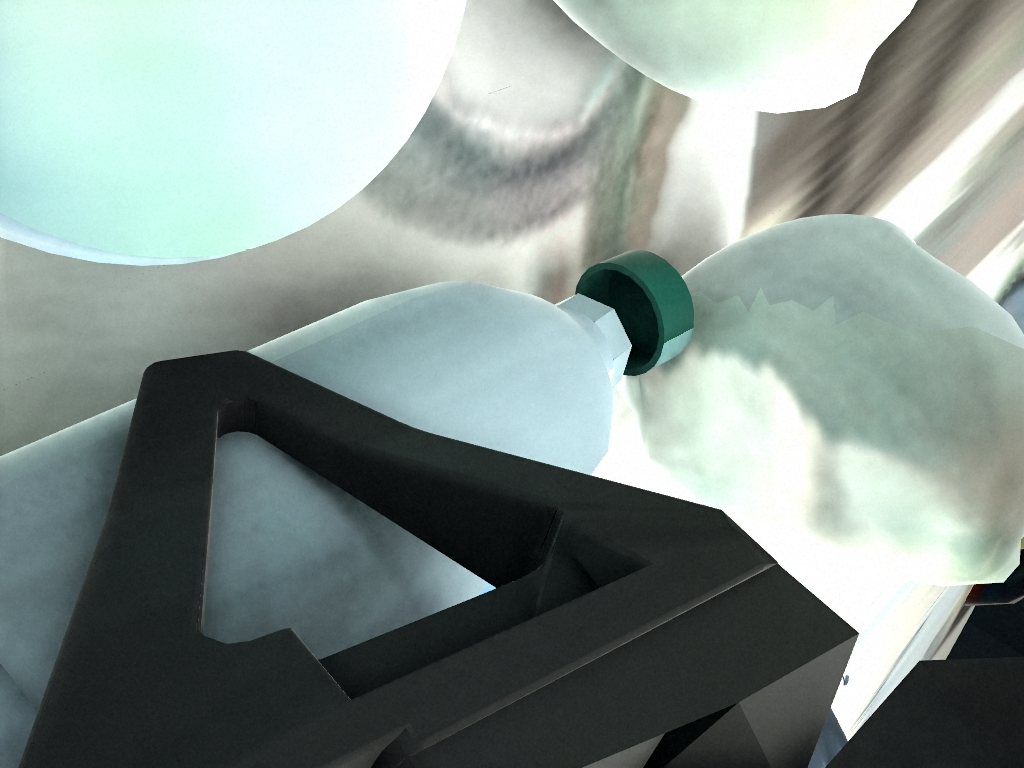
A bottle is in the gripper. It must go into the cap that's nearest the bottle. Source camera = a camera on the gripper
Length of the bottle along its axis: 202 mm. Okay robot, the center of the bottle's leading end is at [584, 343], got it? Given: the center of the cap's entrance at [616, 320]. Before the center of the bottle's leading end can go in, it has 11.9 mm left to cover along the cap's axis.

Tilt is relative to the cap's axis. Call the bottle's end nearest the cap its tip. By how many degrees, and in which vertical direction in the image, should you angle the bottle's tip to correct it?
5.3° down
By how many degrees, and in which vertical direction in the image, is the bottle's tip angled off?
5.3° up
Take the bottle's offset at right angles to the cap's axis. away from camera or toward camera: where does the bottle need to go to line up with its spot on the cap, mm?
toward camera, 3 mm
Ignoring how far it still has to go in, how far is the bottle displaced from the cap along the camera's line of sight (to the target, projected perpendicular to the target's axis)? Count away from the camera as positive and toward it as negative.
+3 mm
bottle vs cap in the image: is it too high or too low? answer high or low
low
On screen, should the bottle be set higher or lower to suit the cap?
higher
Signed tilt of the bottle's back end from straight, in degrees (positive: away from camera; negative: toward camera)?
-15.9°
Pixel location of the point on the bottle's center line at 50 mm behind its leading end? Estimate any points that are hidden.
[484, 414]
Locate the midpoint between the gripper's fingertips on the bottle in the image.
[200, 531]
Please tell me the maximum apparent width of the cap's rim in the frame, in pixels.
105 px
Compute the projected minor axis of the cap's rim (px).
72 px
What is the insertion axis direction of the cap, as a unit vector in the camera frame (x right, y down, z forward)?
[0.74, -0.37, 0.56]
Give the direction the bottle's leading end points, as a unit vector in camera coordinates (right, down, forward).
[0.53, -0.37, 0.76]
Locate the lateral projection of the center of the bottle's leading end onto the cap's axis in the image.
[588, 334]
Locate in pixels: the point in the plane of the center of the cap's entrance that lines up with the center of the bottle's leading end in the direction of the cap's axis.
[613, 329]
